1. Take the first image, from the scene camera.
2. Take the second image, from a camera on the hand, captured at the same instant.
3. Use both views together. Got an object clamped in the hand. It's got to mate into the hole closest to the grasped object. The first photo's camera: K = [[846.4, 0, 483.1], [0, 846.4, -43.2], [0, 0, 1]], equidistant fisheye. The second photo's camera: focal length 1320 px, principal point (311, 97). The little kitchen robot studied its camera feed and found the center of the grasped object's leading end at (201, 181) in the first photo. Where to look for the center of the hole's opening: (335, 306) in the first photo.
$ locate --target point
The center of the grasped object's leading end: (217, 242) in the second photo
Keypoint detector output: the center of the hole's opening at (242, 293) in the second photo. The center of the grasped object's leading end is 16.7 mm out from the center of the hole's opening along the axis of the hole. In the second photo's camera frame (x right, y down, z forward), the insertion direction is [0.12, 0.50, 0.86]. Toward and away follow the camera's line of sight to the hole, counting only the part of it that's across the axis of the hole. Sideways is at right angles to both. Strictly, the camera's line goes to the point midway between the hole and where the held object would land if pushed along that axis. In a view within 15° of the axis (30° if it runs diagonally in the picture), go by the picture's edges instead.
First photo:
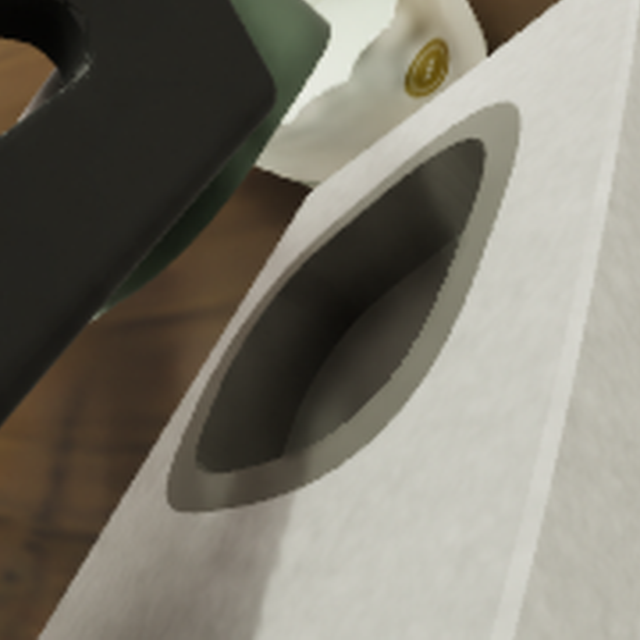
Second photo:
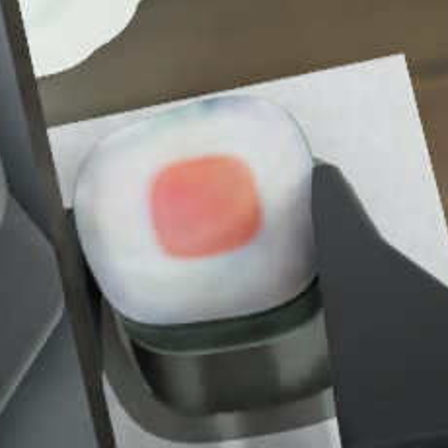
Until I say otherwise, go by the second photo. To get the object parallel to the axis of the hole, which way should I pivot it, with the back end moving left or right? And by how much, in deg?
Left, 1.0°
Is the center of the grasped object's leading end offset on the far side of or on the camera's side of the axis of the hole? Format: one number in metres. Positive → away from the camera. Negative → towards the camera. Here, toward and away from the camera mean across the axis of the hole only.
0.0015
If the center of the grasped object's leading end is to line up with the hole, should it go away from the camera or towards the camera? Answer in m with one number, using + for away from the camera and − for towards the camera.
-0.0015
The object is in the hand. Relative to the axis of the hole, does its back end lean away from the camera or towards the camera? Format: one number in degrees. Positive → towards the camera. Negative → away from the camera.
3.1
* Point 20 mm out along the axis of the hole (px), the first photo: (168, 162)
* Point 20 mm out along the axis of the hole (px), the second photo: (219, 241)
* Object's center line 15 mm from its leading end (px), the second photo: (201, 201)
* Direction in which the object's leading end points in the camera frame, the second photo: [0.08, 0.47, 0.88]
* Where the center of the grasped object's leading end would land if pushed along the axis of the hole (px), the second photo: (237, 286)
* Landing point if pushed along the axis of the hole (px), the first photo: (336, 298)
